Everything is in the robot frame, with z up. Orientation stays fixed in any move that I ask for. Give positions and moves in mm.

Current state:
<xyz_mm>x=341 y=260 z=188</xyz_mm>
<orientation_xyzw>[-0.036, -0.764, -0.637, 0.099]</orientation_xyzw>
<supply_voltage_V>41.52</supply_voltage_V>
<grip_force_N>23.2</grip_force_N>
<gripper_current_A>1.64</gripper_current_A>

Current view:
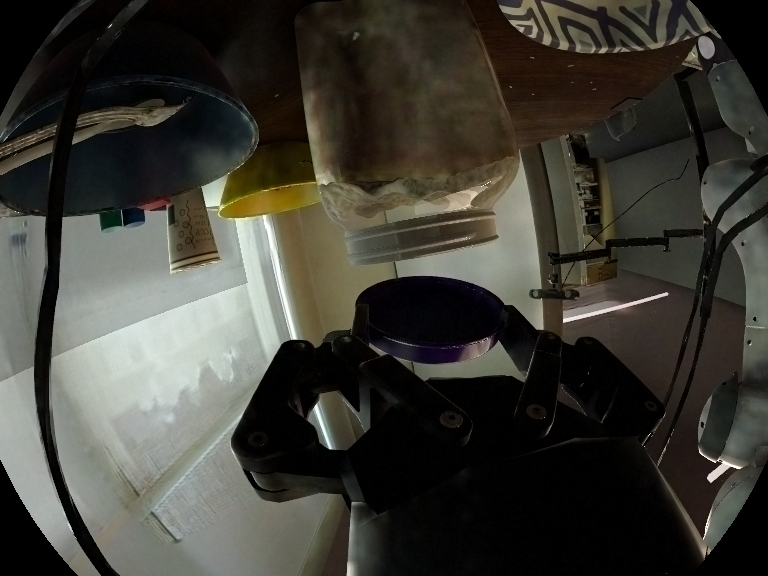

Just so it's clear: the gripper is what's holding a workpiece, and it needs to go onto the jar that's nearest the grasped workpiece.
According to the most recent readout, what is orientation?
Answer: [-0.036, -0.764, -0.637, 0.099]
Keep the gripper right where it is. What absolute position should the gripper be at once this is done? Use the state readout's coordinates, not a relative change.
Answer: x=341 y=260 z=188
